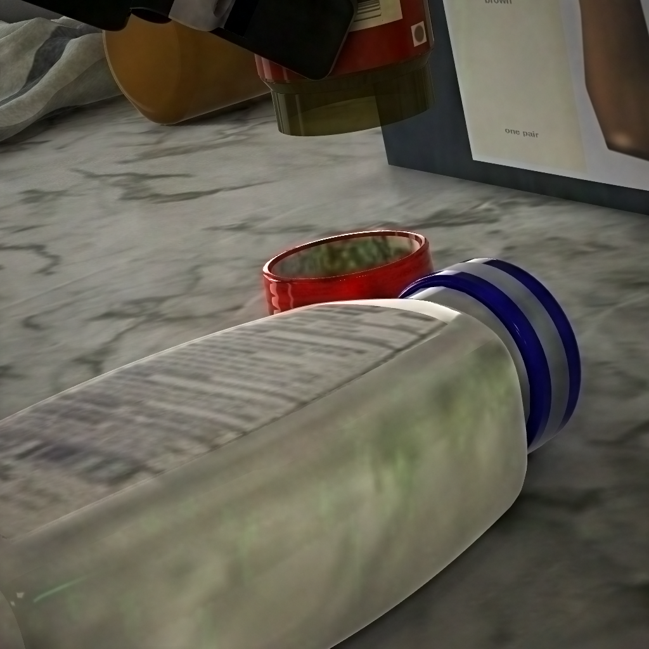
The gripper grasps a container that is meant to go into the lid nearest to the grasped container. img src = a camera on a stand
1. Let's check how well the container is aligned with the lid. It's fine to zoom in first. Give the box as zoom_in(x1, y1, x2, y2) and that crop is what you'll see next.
zoom_in(170, 20, 510, 360)
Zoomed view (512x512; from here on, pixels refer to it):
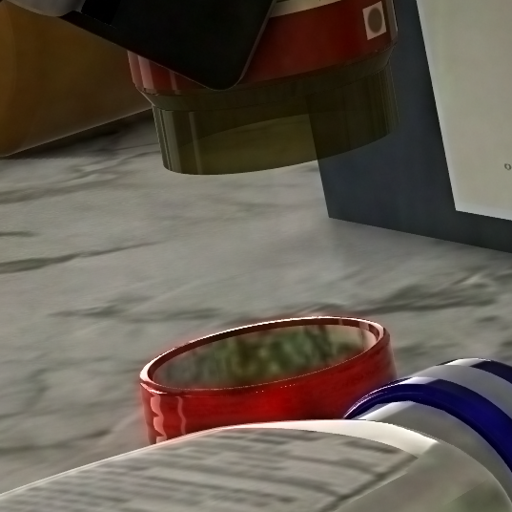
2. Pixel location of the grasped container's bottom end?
[280, 142]
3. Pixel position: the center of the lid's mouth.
[263, 352]
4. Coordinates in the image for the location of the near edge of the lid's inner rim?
[267, 383]
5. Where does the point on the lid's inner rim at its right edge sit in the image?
[380, 332]
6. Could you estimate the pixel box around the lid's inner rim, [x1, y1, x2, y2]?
[148, 318, 378, 389]
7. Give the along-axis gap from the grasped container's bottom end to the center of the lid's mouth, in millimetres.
35.4
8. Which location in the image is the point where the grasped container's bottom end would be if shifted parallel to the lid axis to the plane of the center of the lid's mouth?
[315, 344]
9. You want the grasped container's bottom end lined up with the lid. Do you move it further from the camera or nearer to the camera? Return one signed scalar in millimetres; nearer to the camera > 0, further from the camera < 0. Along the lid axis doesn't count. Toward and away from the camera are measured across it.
-0.8
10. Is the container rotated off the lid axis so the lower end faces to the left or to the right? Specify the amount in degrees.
1° right
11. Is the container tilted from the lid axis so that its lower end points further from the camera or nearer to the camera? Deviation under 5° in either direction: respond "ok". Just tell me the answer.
ok
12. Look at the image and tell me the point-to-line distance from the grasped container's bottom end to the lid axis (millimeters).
9.1
